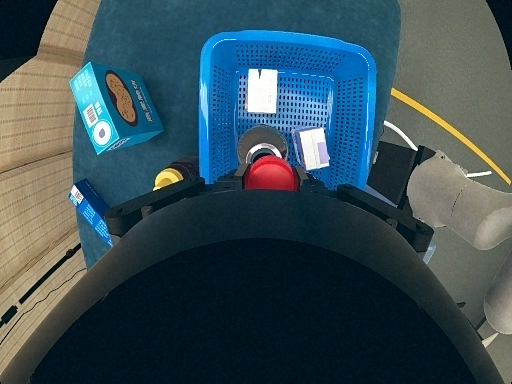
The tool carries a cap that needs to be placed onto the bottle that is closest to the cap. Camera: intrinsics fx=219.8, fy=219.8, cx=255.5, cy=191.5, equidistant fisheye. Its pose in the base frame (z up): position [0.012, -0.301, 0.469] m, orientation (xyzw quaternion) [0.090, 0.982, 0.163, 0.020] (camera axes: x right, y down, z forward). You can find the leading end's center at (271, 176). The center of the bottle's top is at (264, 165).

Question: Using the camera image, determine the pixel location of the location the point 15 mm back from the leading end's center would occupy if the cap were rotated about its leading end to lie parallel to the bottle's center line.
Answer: (272, 183)
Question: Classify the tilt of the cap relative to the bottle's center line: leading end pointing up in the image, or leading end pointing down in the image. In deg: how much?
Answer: Up, 1°
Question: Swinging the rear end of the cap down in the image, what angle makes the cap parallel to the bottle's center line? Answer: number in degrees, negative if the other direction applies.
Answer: -1
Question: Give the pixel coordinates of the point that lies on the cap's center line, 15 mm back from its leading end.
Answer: (271, 183)
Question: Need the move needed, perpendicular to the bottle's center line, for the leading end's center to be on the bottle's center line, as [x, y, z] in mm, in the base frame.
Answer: [3.3, -2.3, 0.0]
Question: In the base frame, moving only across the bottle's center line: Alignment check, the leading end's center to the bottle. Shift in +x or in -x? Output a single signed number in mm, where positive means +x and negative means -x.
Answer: 3.3
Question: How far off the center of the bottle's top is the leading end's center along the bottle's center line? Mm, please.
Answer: Can't tell exactly from nearly end-on: probably 26 to 46 mm. A look from the side would settle it.
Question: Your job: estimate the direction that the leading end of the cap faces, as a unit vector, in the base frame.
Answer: [-0.06, -0.01, -1.00]
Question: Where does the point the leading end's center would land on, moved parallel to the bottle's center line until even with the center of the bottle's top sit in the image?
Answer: (269, 167)
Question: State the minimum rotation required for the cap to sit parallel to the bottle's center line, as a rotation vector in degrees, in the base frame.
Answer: [1, -3, 0]
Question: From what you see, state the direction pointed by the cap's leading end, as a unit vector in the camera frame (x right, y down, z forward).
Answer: [0.07, -0.35, 0.94]
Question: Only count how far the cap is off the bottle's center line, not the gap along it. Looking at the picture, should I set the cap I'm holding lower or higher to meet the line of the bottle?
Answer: higher
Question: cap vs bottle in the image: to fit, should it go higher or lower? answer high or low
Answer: high
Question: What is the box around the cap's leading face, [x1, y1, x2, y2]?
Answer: [249, 155, 292, 197]
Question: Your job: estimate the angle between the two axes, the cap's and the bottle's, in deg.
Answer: 4°
